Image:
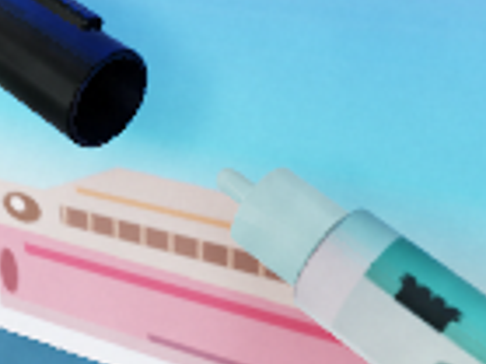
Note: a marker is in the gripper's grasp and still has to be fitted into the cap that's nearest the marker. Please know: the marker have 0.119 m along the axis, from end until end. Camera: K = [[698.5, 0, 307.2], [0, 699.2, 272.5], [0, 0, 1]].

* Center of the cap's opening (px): [110, 101]
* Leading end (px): [219, 173]
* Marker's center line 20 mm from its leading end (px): [329, 256]
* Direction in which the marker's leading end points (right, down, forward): [-0.77, -0.59, 0.25]
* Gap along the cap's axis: 20 mm
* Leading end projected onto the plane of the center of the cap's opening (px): [112, 100]
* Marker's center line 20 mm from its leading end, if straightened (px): [334, 251]
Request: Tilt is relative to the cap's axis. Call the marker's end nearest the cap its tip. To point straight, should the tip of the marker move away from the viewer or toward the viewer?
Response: toward
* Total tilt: 3°
